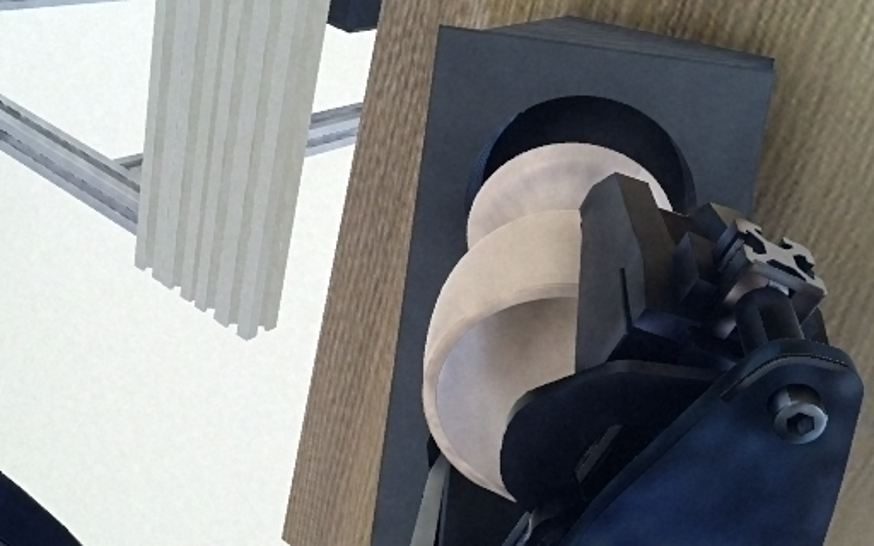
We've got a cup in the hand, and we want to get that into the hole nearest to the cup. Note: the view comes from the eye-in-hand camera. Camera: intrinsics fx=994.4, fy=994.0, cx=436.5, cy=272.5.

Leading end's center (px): [570, 234]
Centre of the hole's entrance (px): [578, 212]
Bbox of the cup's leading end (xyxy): [468, 140, 674, 318]
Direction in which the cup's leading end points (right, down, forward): [0.12, -0.52, 0.84]
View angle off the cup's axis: 29°
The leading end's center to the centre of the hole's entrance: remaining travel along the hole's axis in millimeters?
Can't tell exactly from nearly end-on: about 11 to 35 mm. A look from the side would settle it.
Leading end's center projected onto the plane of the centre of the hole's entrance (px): [572, 220]
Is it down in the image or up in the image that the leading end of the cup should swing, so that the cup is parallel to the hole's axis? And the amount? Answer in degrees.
Down, 20°
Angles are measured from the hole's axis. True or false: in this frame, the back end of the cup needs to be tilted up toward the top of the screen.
True
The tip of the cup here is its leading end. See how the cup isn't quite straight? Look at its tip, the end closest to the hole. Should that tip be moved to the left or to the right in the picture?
Right
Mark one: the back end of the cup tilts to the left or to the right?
right
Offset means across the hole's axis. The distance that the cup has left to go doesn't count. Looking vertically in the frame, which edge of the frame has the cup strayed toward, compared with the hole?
The bottom edge
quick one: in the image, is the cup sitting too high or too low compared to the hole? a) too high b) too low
b
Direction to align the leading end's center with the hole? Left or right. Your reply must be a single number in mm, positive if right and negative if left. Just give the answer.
1.3
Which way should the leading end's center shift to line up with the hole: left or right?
Right
